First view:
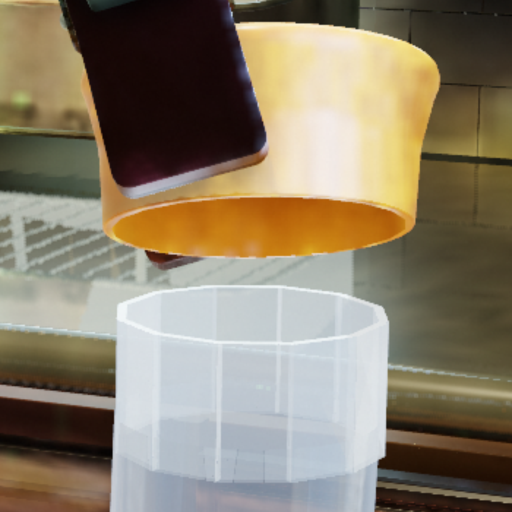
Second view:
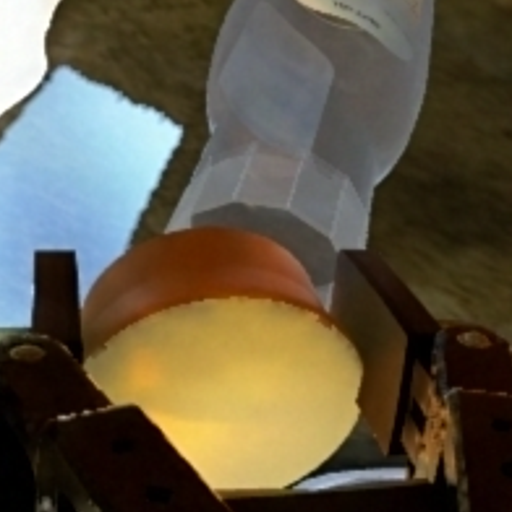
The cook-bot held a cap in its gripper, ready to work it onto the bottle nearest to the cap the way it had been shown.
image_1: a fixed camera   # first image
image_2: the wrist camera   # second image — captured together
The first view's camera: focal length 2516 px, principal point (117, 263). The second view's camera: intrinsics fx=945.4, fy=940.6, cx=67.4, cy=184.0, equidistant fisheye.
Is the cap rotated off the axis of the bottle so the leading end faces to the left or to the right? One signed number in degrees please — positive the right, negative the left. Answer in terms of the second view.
-22
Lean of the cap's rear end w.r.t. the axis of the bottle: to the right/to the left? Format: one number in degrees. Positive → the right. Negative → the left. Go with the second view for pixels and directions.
22
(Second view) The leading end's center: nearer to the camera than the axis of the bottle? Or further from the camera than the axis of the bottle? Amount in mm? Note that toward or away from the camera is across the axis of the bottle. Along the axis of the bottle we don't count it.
3 mm further
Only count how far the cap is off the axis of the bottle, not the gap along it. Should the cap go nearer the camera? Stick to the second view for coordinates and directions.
Yes
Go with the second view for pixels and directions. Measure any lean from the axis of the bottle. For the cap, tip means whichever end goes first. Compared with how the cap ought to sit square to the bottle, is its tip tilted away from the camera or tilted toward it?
Away from the camera
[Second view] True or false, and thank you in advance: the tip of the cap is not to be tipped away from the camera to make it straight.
True
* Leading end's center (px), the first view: (258, 228)
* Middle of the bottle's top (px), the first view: (249, 313)
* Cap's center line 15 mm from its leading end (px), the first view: (256, 128)
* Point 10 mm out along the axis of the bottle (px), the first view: (250, 247)
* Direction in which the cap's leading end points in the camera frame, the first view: [0.01, 0.98, -0.19]
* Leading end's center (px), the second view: (199, 324)
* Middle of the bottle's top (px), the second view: (255, 281)
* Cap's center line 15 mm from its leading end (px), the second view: (209, 379)
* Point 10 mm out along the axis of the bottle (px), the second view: (244, 313)
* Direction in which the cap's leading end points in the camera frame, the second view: [-0.02, -0.53, 0.85]
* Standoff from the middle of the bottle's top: 14 mm
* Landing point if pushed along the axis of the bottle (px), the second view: (217, 278)
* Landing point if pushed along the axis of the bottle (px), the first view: (256, 324)
